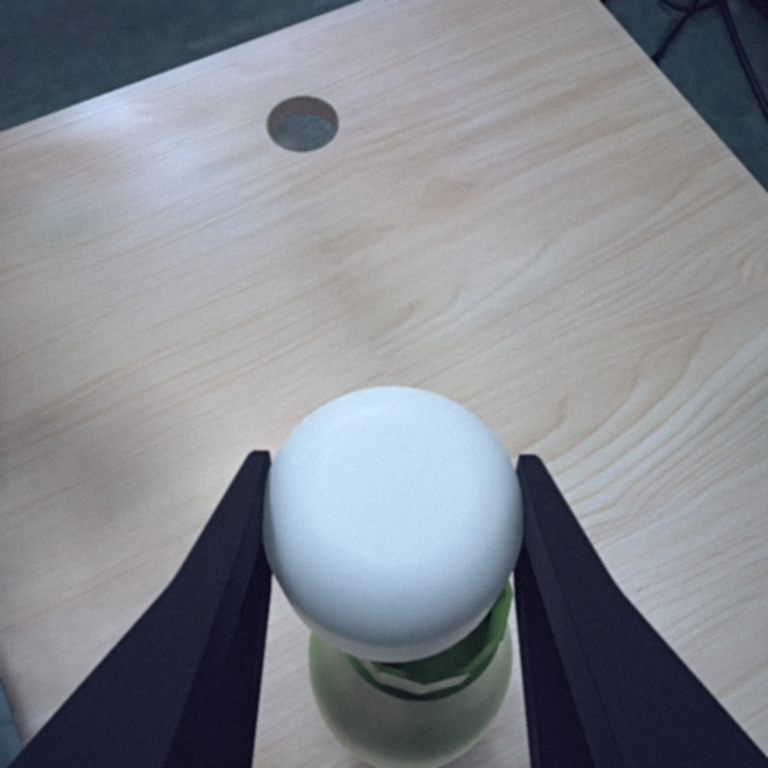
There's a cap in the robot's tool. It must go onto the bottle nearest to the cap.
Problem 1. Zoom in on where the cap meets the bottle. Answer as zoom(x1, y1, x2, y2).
zoom(210, 398, 580, 768)
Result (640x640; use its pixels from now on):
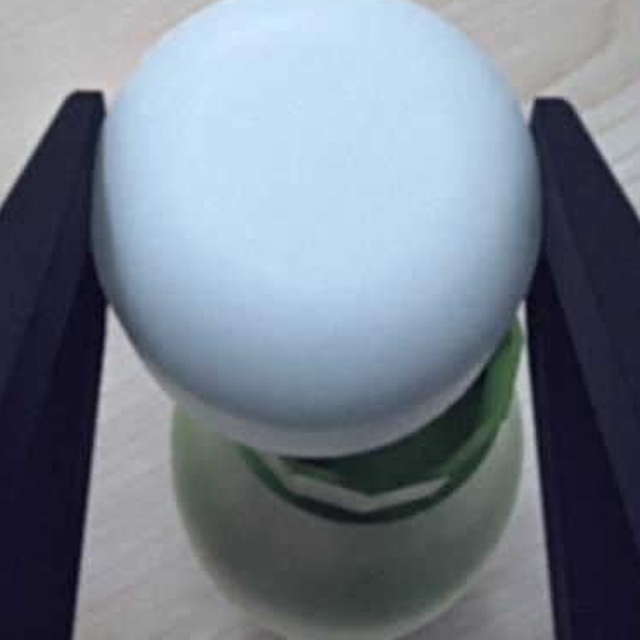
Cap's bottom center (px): (313, 246)
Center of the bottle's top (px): (371, 334)
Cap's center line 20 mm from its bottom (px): (317, 193)
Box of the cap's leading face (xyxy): [110, 58, 514, 456]
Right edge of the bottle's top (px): (524, 334)
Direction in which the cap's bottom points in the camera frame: [-0.01, 0.42, 0.91]
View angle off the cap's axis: 14°
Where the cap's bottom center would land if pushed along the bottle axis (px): (308, 299)
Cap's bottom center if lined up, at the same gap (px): (386, 285)
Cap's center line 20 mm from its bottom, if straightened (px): (317, 194)
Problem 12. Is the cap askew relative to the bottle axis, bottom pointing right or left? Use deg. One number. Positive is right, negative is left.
0
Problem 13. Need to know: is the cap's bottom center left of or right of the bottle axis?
Left
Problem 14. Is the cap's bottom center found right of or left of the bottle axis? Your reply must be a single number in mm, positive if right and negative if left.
-7.7
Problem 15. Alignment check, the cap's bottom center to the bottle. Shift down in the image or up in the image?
Down
